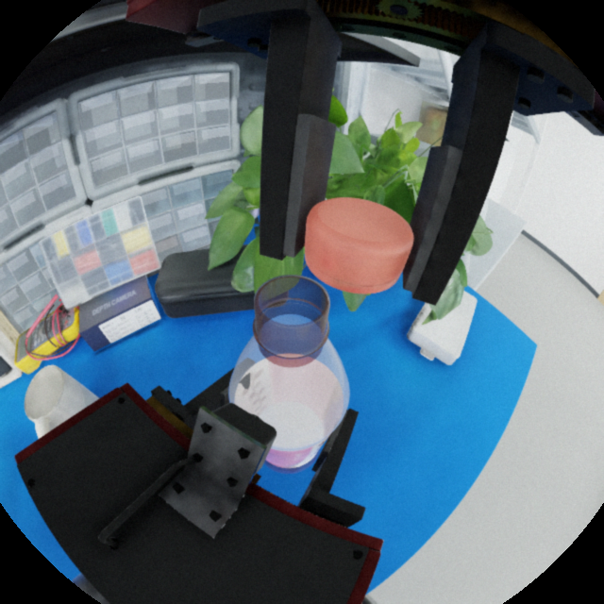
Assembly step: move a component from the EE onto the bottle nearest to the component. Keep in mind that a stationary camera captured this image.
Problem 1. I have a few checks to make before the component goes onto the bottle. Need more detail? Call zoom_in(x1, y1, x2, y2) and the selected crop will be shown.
zoom_in(190, 130, 470, 410)
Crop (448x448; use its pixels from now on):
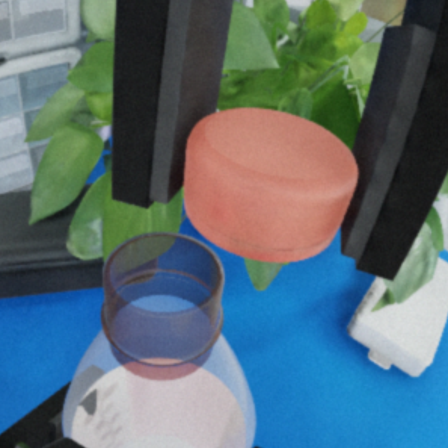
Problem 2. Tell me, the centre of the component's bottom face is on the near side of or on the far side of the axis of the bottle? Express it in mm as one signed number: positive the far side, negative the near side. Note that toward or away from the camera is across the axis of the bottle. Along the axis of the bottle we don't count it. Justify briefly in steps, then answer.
Lower end at (261, 208), bottle at (163, 270)
Gap along the axis ≈ 15.2 mm
Pushed straight on, it lands at (247, 266)
Its miss has a component of 16.3 px to the far side
Scale that way ≈ 3.33 px/mm
Offset = 16.3 / 3.33 = 4.9 mm
Final answer: 4.9
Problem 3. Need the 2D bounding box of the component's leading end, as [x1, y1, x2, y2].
[183, 167, 336, 264]
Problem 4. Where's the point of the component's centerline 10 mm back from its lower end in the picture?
(271, 163)
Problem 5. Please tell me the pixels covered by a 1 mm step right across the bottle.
4.8
